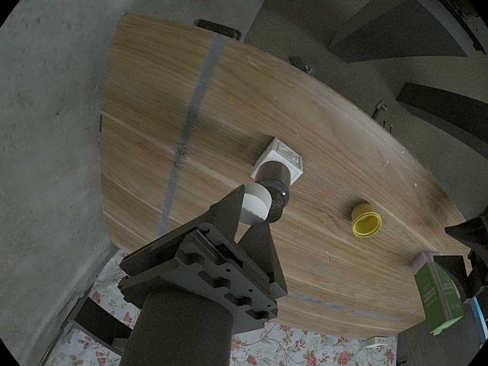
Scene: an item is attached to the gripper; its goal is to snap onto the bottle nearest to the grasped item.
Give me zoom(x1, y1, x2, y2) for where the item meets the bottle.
zoom(190, 140, 300, 250)
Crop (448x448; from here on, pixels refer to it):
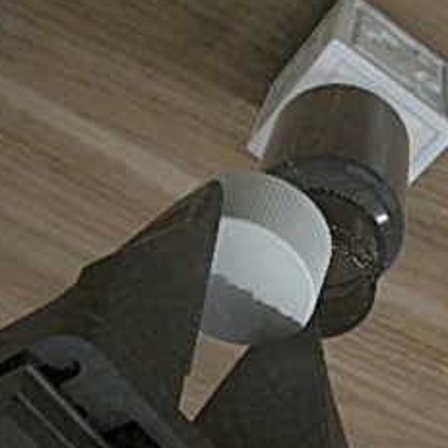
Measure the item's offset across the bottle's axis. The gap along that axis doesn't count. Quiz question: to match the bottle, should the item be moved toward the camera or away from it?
Away from it
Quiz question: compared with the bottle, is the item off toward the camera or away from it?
Toward it
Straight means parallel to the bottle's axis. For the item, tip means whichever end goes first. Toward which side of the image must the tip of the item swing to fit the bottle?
Left
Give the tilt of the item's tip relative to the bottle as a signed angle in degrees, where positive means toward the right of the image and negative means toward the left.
+4°
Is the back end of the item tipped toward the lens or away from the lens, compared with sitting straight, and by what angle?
Away from the lens, 3°
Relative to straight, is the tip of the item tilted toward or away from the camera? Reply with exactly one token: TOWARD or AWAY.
TOWARD
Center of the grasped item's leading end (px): (254, 236)
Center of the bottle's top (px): (309, 292)
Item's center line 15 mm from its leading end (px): (236, 276)
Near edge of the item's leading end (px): (268, 174)
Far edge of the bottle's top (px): (294, 338)
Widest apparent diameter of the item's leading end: 157 px
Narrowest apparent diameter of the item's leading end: 119 px
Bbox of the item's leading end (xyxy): [180, 170, 331, 296]
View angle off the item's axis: 40°
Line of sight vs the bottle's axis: 40°
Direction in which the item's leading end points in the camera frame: [0.30, -0.53, 0.79]
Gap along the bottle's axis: 4.2 mm
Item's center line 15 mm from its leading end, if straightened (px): (241, 275)
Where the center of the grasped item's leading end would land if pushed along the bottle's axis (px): (257, 226)
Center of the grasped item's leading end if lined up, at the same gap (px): (306, 302)
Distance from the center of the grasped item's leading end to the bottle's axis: 22.7 mm
